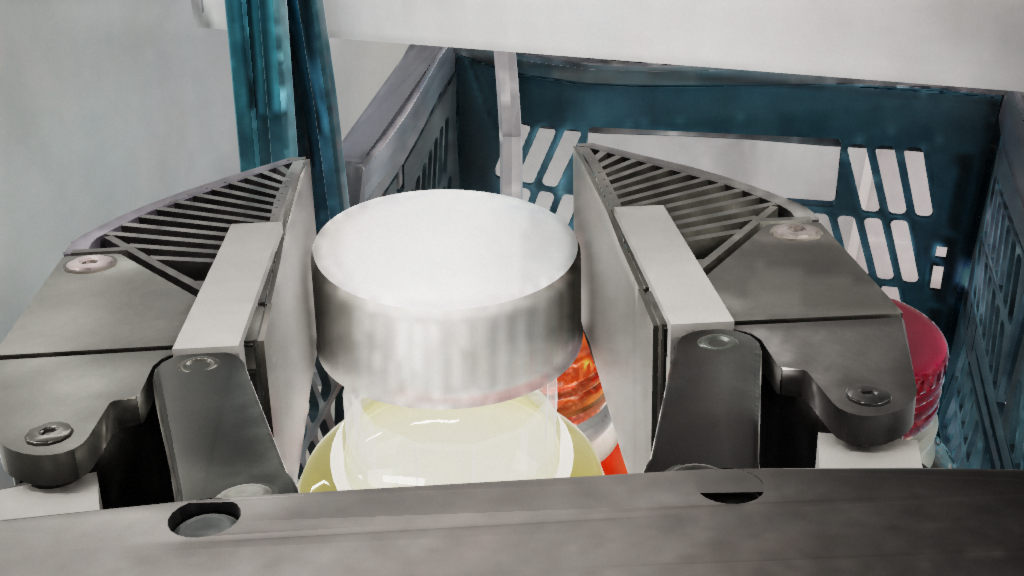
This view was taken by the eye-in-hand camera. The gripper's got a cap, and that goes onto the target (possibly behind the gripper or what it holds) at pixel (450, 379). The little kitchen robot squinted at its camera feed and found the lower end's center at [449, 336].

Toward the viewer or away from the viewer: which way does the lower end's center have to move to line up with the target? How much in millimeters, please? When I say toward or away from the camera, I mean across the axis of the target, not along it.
3.8 mm away
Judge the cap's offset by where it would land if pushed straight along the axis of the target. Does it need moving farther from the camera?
Yes.
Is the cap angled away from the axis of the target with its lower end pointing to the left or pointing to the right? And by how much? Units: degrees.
0 deg
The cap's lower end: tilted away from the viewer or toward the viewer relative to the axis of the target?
toward
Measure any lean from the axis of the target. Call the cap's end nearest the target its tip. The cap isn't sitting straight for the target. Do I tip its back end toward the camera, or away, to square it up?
Toward
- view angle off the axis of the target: 52 deg
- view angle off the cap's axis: 60 deg
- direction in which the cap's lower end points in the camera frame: [0.00, 0.89, 0.46]
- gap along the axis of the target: 11.0 mm
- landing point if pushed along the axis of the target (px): [450, 394]
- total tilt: 6 deg
